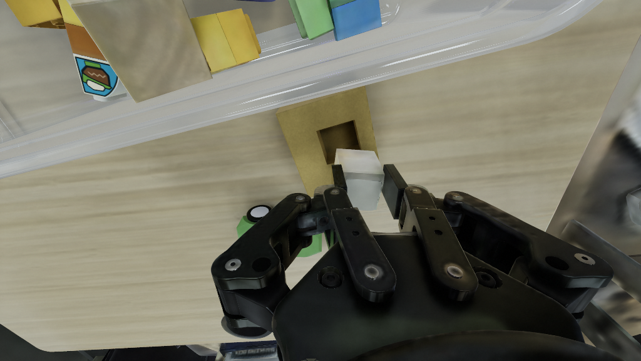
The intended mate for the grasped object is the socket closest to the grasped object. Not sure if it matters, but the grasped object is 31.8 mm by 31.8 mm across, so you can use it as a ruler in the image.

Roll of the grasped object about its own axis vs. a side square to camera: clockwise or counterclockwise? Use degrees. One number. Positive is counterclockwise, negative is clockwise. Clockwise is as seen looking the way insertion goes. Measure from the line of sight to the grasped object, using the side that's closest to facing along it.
-23

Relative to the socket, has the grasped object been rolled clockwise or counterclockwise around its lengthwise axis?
Clockwise

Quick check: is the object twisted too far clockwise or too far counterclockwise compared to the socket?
clockwise

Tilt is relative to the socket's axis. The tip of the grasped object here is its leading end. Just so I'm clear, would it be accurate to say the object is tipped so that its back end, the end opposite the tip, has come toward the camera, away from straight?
No

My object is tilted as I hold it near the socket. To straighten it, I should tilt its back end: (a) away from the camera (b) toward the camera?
b

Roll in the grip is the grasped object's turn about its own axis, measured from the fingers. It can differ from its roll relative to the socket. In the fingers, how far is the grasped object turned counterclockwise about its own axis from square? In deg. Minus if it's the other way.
-6

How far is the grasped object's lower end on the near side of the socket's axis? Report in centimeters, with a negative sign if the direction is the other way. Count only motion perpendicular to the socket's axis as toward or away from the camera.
-1.97

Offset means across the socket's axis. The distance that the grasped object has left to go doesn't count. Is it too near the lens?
No
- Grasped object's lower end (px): (352, 166)
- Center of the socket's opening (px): (340, 143)
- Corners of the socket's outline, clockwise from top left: (316, 131), (354, 119), (362, 155), (327, 164)
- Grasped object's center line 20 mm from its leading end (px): (355, 178)
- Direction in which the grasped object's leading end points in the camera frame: [-0.02, -0.53, 0.84]
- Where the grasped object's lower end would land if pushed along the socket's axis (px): (351, 161)
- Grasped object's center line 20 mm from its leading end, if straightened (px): (355, 177)
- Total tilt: 2 degrees
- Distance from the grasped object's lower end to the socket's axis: 2.06 cm
